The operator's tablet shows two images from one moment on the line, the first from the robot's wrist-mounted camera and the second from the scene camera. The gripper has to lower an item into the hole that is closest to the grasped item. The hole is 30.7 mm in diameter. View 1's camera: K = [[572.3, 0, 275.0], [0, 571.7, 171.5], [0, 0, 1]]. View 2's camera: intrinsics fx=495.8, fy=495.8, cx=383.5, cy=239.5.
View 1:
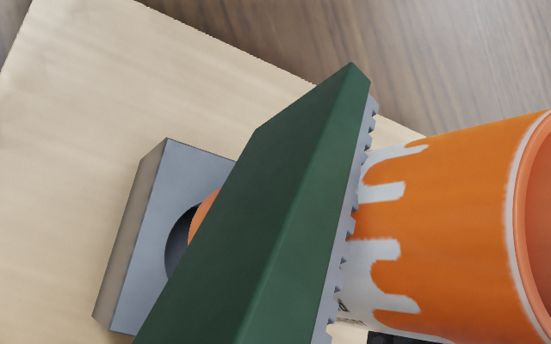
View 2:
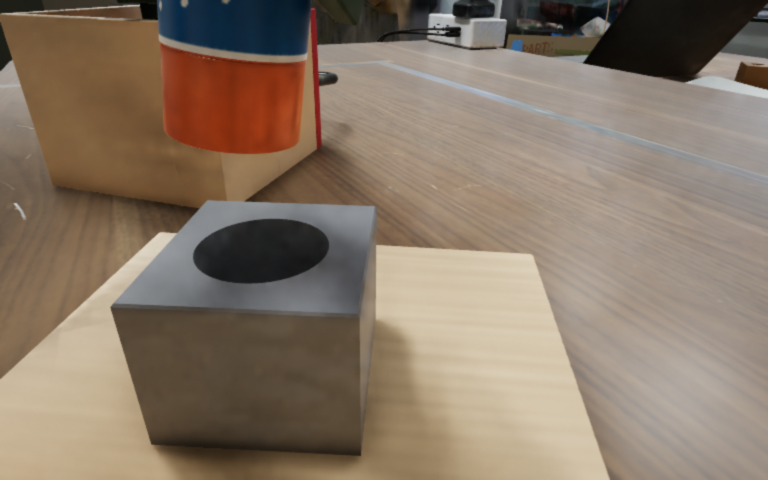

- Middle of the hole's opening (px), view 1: (222, 256)
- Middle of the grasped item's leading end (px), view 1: (244, 243)
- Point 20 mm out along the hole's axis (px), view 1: (249, 256)
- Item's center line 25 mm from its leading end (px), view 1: (309, 241)
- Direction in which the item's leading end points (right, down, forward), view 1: [-0.52, 0.12, 0.85]
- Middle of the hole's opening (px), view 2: (262, 247)
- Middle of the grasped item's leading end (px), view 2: (234, 133)
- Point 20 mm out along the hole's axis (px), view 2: (253, 165)
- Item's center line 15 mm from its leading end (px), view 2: (235, 59)
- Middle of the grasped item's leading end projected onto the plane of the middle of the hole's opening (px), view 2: (248, 242)
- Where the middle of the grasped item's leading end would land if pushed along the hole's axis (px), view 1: (210, 245)
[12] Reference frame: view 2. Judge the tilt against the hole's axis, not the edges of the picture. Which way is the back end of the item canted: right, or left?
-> It's canted right.
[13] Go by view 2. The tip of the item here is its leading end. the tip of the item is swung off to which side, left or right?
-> left
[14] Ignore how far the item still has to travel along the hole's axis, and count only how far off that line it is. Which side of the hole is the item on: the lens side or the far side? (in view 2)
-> the far side
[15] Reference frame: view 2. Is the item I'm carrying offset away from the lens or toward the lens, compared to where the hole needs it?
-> It's offset away from the lens.
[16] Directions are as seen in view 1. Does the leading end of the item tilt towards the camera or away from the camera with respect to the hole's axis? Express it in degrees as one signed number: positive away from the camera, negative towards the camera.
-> -8
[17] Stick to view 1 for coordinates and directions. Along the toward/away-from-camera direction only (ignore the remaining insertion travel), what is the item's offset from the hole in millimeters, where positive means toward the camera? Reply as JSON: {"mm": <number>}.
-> {"mm": 3.2}
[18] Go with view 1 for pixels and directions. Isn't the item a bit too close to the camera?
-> Yes
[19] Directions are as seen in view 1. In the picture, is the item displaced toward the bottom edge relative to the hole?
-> No
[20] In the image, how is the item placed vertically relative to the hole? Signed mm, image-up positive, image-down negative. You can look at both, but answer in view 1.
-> +2.9 mm
